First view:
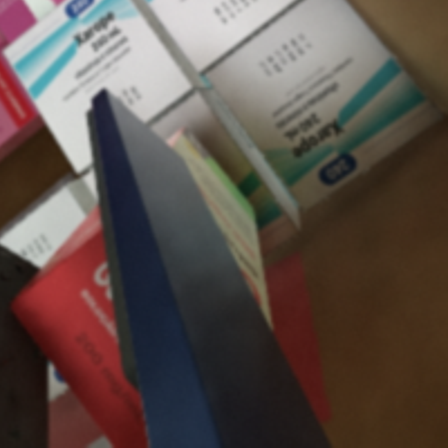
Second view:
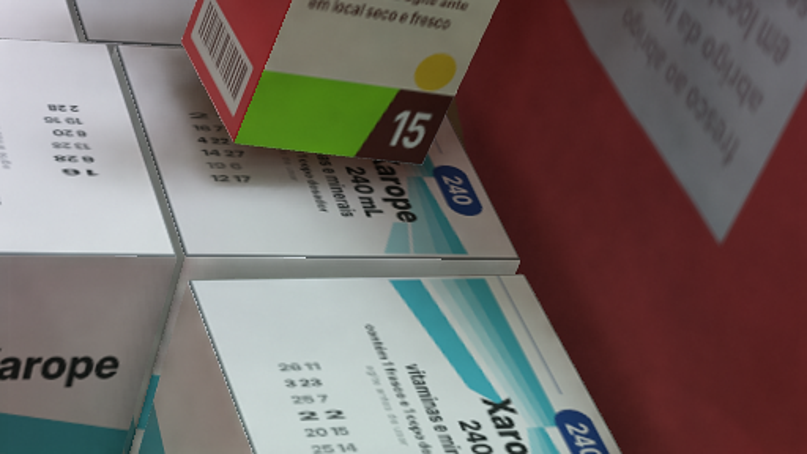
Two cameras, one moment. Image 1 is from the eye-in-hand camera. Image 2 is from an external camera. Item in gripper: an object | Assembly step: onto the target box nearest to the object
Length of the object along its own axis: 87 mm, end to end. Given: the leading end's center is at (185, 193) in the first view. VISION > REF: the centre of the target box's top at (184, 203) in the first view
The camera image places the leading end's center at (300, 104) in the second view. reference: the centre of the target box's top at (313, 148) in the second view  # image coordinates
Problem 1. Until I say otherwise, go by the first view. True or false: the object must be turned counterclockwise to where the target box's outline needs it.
False

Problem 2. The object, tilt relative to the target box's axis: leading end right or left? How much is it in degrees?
left, 7°

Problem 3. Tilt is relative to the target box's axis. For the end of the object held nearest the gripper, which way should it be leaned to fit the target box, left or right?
left

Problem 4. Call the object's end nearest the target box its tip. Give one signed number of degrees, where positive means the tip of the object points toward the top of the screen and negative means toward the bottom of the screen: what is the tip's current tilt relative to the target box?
4

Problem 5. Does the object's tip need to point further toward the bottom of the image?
Yes

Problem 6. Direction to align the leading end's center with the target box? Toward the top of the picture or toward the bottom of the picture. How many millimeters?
down, 5 mm
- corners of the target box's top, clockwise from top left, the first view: (80, 176), (198, 88), (302, 233), (169, 321)
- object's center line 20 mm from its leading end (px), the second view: (338, 13)
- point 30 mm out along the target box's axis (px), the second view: (355, 17)
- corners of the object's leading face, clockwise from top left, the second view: (179, 41), (361, 67), (423, 166), (232, 144)
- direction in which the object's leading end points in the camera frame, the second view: [-0.37, 0.79, 0.49]
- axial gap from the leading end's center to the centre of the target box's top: 7 mm
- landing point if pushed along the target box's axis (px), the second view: (291, 132)
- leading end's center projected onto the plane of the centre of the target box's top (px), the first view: (189, 189)
